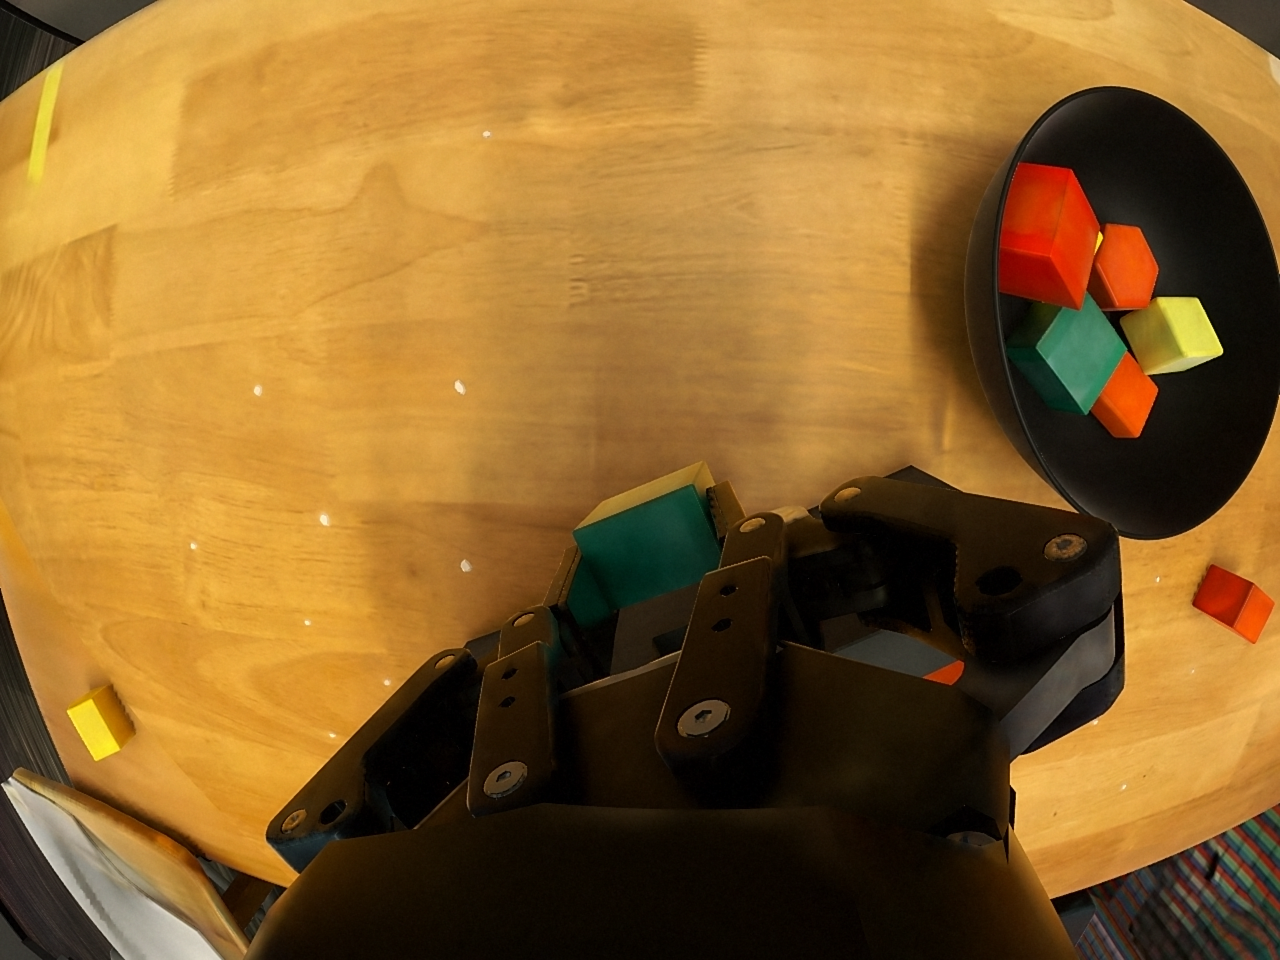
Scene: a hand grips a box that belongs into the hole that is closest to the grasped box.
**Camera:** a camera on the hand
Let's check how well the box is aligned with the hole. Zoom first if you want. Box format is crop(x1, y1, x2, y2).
crop(540, 390, 910, 760)
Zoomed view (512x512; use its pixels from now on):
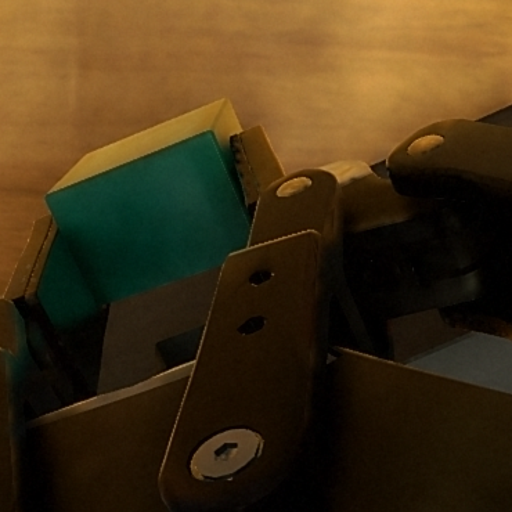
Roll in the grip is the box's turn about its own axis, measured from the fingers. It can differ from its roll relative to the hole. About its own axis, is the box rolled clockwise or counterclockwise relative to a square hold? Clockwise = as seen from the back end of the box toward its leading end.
clockwise
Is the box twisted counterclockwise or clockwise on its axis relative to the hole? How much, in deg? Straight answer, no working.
8° clockwise
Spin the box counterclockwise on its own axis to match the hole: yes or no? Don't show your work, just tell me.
yes
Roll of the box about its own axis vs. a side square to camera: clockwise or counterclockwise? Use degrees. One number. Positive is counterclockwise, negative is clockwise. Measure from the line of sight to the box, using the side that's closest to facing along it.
-17
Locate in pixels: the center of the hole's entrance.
(232, 348)
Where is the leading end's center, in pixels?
(188, 251)
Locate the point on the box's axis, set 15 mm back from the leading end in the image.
(158, 183)
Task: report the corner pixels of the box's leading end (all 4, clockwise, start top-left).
(129, 250), (272, 197), (263, 251), (93, 309)
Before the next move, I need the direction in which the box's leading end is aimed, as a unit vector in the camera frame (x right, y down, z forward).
[0.41, 0.90, 0.12]
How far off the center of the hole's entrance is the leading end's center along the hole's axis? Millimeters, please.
24.2 mm
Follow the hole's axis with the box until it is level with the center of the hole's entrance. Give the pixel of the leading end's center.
(233, 350)
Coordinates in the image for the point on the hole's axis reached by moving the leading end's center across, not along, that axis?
(188, 249)
